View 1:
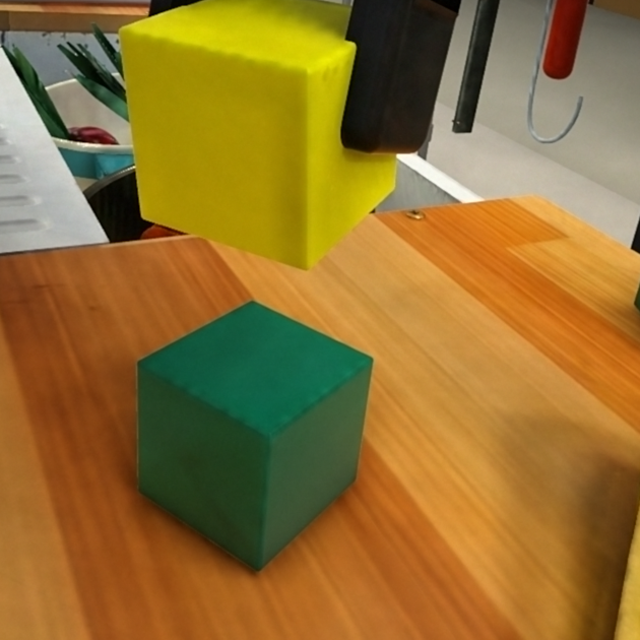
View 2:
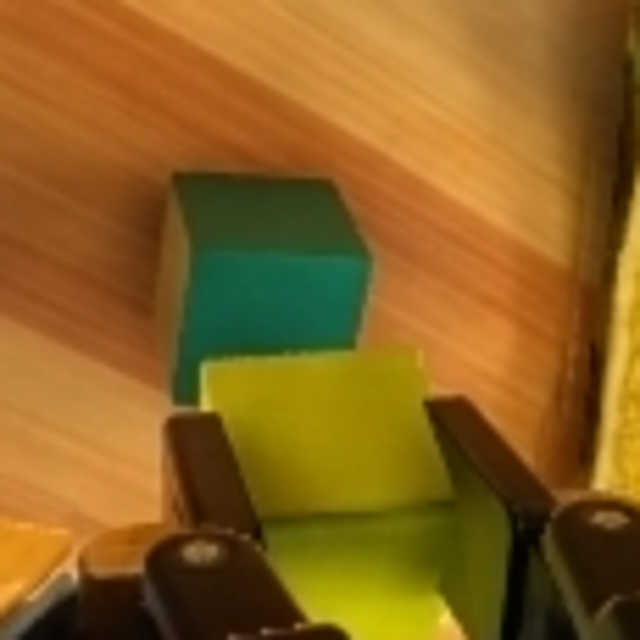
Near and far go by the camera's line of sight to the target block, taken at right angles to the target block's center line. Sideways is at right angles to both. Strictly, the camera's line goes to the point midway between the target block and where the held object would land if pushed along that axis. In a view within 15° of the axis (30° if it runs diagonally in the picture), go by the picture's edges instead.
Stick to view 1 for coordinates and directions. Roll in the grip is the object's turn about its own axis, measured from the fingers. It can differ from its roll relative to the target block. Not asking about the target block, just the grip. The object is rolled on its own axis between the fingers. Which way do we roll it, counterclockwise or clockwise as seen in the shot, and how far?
Clockwise, 2°
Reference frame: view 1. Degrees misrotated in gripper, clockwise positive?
-2°
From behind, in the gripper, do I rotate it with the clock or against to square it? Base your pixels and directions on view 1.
with
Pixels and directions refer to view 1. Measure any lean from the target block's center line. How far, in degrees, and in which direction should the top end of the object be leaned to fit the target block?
5° to the right
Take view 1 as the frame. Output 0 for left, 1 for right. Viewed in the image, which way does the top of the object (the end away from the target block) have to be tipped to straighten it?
1
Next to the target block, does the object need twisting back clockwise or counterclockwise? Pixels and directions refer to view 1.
clockwise
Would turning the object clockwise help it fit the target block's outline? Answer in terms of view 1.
Yes.
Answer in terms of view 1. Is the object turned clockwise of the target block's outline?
No.
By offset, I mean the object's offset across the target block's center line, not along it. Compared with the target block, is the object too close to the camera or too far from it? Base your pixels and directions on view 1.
Too far
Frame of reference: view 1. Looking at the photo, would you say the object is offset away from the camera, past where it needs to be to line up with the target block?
Yes
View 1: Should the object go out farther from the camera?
No
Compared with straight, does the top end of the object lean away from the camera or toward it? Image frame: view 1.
toward
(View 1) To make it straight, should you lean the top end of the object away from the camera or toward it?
away
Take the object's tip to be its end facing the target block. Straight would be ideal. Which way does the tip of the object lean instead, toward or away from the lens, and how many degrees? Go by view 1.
Away from the lens, 5°
